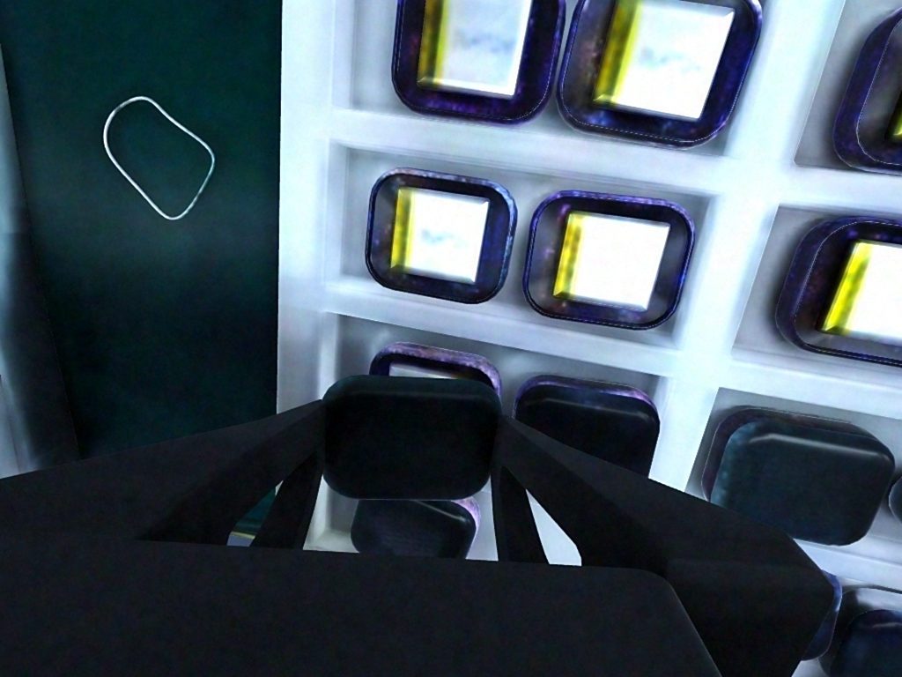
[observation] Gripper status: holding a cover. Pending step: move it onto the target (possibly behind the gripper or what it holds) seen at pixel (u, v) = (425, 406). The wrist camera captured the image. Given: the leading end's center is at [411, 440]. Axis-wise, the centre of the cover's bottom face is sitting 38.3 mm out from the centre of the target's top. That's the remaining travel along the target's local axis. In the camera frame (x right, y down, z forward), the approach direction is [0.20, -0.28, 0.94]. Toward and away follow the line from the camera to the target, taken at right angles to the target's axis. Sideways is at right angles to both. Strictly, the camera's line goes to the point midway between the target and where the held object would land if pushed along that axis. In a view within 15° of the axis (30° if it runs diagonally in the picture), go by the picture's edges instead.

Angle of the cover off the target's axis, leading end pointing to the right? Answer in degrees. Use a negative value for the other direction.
-19

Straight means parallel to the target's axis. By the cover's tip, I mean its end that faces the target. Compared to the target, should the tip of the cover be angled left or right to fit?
Right.

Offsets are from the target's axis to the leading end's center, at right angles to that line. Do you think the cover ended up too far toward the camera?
Yes

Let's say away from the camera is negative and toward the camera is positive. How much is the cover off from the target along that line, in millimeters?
+10 mm

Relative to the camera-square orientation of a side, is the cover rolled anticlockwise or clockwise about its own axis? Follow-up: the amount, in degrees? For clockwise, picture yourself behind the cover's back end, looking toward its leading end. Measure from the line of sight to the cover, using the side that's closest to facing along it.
clockwise, 6 degrees

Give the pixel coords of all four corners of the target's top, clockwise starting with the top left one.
[388, 363], [472, 379], [461, 449], [382, 432]

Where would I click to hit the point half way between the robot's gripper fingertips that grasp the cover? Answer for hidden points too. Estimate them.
[412, 428]
